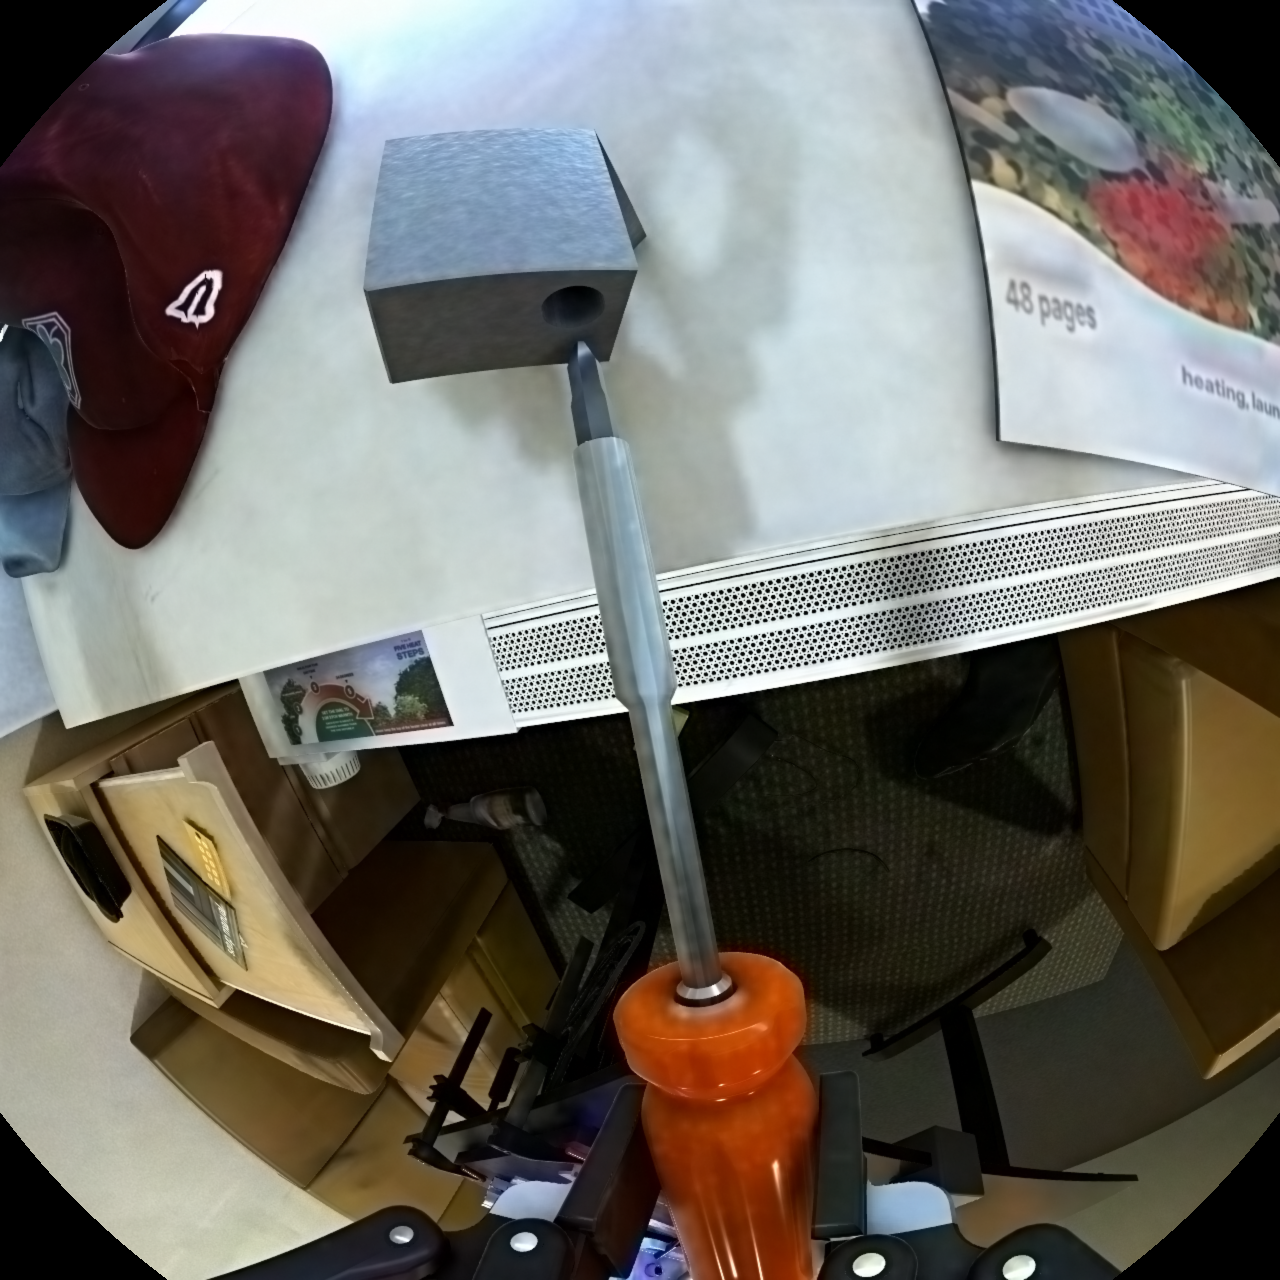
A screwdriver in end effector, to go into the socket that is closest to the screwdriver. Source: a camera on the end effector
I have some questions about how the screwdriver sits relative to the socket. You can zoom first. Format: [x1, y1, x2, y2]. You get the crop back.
[430, 210, 740, 520]
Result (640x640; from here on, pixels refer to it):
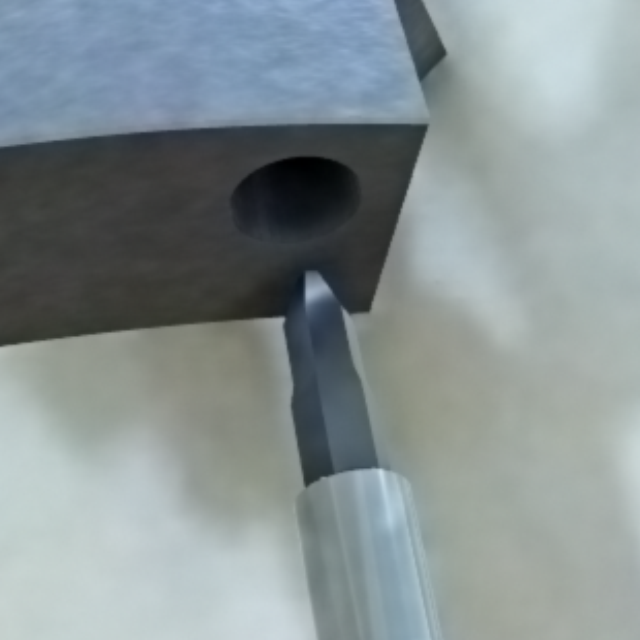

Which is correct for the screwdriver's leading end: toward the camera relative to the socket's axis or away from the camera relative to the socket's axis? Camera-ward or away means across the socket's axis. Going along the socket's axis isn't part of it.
away

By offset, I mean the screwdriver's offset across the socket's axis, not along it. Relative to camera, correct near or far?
Near

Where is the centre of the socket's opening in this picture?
(296, 201)

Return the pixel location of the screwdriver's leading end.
(309, 277)

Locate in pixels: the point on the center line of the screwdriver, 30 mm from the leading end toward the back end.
(370, 598)

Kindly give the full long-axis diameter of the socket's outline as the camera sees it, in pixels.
135 px

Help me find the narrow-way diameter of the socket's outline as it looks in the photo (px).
84 px

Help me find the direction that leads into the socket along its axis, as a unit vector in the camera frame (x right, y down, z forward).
[-0.19, -0.97, 0.11]

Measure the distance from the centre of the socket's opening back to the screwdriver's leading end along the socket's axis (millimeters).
1.4 mm

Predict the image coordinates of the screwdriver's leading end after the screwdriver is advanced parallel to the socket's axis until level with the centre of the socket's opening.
(307, 265)
